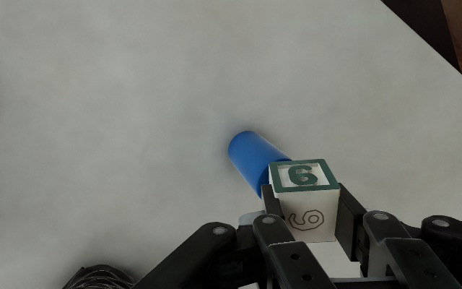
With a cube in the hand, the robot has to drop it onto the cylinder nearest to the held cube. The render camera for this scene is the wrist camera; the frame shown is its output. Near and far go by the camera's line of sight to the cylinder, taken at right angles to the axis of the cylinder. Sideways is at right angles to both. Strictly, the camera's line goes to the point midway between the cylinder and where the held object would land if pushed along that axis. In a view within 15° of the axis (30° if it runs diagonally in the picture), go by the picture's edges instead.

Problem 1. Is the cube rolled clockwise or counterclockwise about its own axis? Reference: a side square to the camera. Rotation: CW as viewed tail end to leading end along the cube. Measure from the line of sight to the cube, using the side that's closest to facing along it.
clockwise
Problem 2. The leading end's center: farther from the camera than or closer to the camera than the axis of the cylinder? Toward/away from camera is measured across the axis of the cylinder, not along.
farther
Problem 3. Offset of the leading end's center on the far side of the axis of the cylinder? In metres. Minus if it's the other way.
0.0027
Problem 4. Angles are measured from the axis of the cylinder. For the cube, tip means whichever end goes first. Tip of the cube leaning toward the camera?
No
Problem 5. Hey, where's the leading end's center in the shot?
(295, 184)
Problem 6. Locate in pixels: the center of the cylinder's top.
(280, 182)
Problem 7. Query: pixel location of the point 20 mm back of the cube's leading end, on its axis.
(303, 205)
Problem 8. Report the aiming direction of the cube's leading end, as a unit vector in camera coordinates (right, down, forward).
[0.00, -0.41, 0.91]
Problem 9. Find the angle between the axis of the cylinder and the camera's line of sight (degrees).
36.2
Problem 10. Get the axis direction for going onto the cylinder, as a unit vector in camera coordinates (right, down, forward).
[-0.29, -0.31, 0.91]
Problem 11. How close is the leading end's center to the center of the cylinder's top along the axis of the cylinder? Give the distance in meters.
0.0075 m
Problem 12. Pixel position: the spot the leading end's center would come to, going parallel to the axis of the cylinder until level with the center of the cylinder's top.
(289, 178)
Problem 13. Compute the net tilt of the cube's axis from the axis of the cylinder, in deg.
17.6
